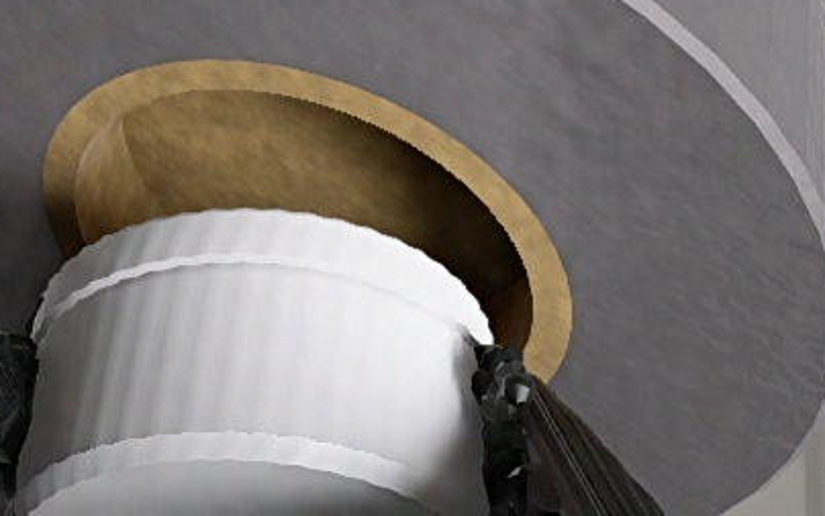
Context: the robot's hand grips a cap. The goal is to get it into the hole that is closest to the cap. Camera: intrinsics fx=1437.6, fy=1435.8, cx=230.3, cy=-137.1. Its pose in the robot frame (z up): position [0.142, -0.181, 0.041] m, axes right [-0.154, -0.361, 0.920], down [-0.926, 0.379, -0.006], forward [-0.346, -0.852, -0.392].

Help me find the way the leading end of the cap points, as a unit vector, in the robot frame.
[0.34, -0.91, -0.23]
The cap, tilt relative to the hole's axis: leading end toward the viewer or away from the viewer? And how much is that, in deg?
Toward, 1°
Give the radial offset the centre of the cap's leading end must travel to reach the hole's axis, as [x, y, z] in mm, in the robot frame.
[0.1, 0.0, 0.3]
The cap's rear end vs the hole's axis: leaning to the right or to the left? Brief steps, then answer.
Leading end at (262, 340)
10 mm back along its center line: (254, 483)
If it were straight, that would be at (214, 470)
The difference has a component of 42.1 px to the right
At about 16.02 px/mm, that's 42.1 / 16.02 = 2.6 mm
Its rear end leans asin(2.6 / 10) = 15° that way, so its leading end points to the left
So: Right
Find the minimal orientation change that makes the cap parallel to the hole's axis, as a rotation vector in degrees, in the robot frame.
[-13, -3, -8]
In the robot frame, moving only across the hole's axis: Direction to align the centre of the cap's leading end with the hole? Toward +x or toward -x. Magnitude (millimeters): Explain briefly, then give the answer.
Move to the right ≈ 0.2 mm, along [-0.41, -0.09, 0.91]
Move away from the viewer ≈ -0.2 mm, along [-0.88, -0.20, -0.42]
x: 0.2 × -0.41 + -0.2 × -0.88 = 0.1 mm
So: +x, 0.1 mm
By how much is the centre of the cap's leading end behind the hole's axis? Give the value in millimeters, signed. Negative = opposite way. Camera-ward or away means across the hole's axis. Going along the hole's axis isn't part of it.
0.2
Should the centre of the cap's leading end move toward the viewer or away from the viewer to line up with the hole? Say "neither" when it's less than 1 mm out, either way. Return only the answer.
neither
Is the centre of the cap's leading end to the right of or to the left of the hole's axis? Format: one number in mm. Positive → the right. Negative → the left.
-0.2
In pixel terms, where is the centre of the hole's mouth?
(293, 264)
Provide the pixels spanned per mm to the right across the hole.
14.1
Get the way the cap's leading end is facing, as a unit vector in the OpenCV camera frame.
[0.07, -0.66, 0.75]
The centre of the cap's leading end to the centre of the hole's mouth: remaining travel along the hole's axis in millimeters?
6.5 mm
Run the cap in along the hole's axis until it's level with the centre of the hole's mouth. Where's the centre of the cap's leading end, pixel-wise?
(290, 265)
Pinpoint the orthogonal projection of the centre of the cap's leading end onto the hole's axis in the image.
(266, 339)
